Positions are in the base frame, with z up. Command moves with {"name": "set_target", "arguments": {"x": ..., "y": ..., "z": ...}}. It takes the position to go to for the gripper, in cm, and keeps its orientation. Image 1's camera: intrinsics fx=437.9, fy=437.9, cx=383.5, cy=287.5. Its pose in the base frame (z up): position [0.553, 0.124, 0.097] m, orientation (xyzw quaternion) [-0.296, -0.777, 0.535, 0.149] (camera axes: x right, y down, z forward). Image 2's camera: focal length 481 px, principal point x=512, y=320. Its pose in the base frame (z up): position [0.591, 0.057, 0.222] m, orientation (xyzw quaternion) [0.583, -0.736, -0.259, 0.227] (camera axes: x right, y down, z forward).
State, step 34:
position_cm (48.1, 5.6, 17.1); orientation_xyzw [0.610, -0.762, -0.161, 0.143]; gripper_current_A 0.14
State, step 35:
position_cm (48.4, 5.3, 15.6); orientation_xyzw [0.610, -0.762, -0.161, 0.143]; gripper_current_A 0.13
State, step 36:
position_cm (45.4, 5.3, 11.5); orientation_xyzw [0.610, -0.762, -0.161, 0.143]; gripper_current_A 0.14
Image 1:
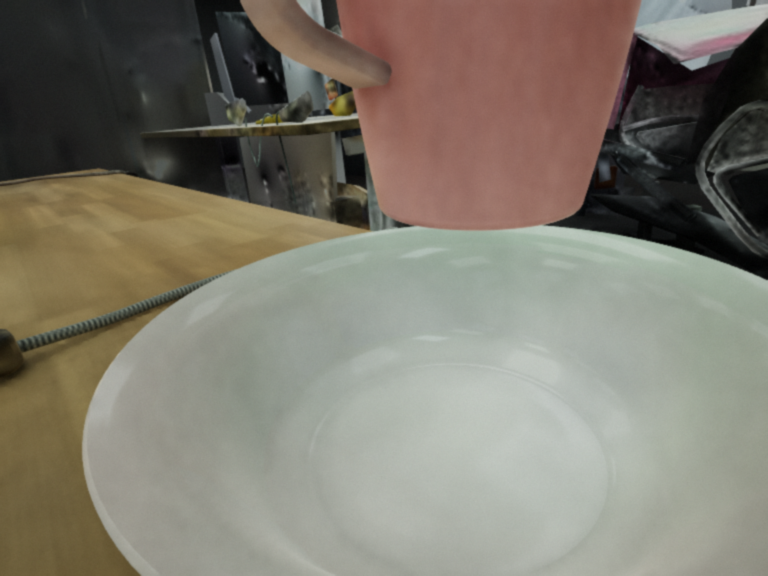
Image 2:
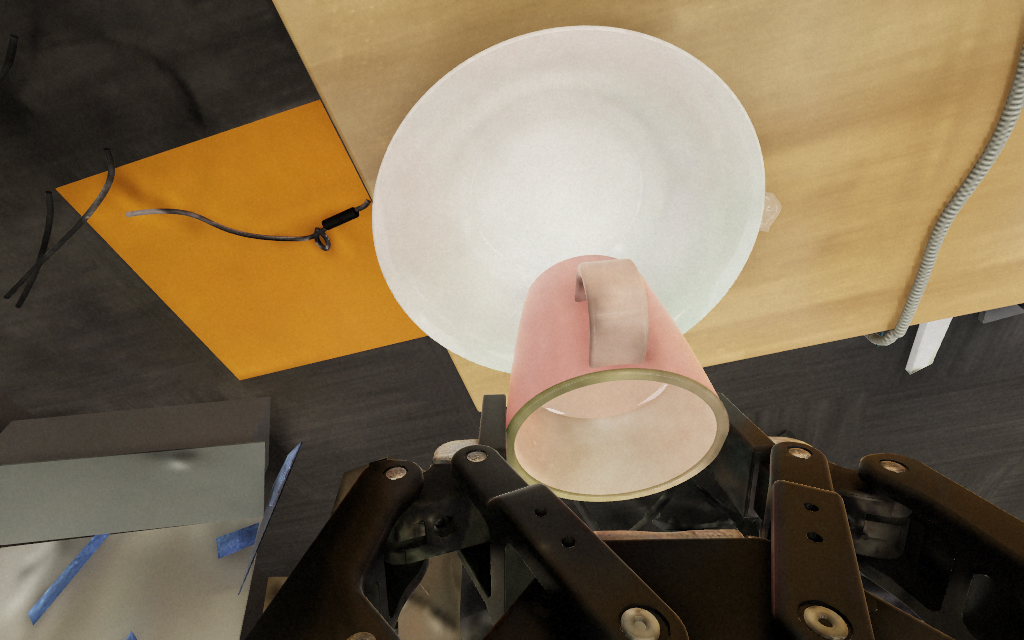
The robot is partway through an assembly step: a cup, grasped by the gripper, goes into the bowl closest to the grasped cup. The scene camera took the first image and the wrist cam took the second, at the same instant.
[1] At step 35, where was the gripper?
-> (48.4, 5.3, 15.6)
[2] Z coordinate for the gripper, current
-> 11.5 cm
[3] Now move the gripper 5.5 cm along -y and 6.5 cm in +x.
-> {"name": "set_target", "arguments": {"x": 51.9, "y": -0.2, "z": 11.5}}
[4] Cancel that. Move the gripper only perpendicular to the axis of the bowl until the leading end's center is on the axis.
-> {"name": "set_target", "arguments": {"x": 46.8, "y": 5.6, "z": 11.5}}
